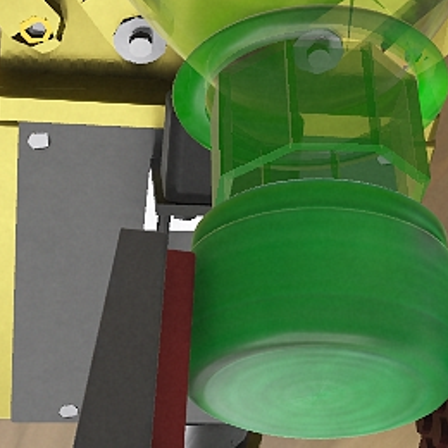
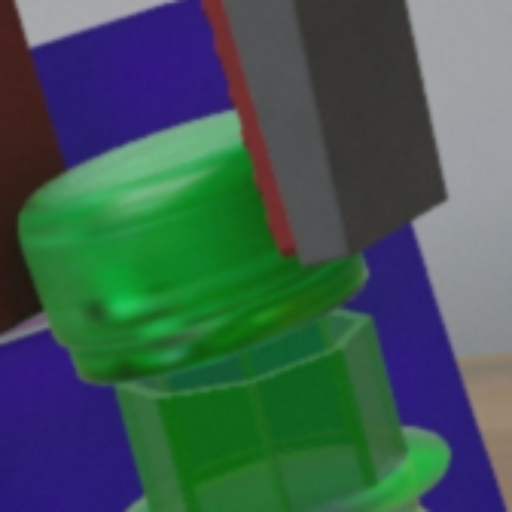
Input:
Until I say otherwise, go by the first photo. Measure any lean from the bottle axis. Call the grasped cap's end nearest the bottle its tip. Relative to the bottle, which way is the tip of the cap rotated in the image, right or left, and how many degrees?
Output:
Right, 4 degrees
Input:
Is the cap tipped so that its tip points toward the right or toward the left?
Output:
Its tip points toward the right.
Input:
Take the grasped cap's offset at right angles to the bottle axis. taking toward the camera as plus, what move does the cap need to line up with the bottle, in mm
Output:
+3.5 mm
